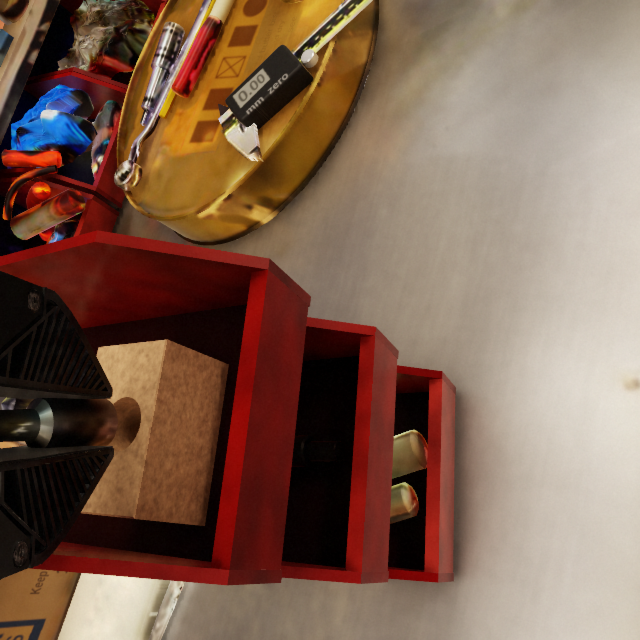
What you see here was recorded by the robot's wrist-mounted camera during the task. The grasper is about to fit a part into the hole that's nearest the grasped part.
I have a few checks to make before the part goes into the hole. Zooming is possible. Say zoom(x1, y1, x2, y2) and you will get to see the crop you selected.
zoom(0, 310, 250, 560)
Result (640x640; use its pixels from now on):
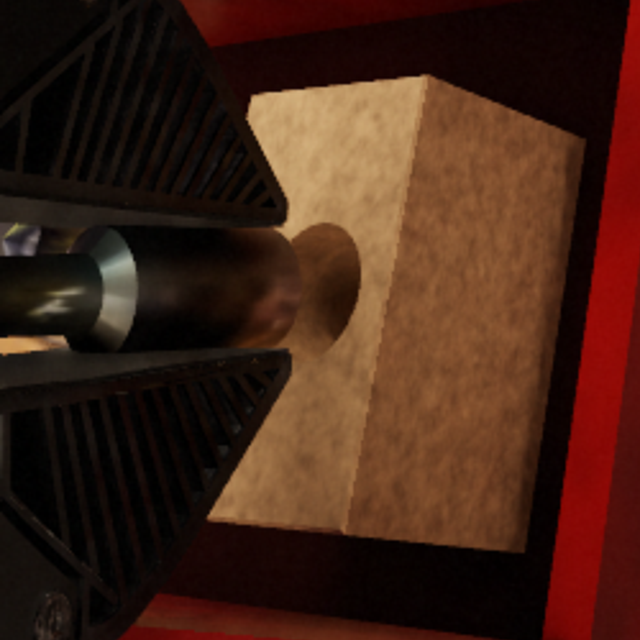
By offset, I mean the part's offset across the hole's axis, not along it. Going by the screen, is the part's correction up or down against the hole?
The correction is up on the screen.
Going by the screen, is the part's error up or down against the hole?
The error is down on the screen.
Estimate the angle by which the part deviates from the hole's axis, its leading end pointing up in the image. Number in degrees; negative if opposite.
13
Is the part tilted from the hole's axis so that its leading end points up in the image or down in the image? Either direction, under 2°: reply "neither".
Up
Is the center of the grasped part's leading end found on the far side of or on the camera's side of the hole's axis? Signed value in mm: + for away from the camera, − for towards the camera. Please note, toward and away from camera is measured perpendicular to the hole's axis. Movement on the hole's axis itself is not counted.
-6
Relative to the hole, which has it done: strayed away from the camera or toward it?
toward
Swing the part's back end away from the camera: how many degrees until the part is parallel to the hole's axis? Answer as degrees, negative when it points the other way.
1
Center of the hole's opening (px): (310, 292)
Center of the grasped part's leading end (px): (260, 288)
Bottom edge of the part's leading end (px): (252, 350)
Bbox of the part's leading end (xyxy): [222, 226, 301, 350]
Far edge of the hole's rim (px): (266, 281)
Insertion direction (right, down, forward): [0.54, 0.32, 0.78]
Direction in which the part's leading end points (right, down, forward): [0.56, 0.10, 0.82]
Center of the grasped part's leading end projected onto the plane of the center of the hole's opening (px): (338, 307)
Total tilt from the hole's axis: 13°
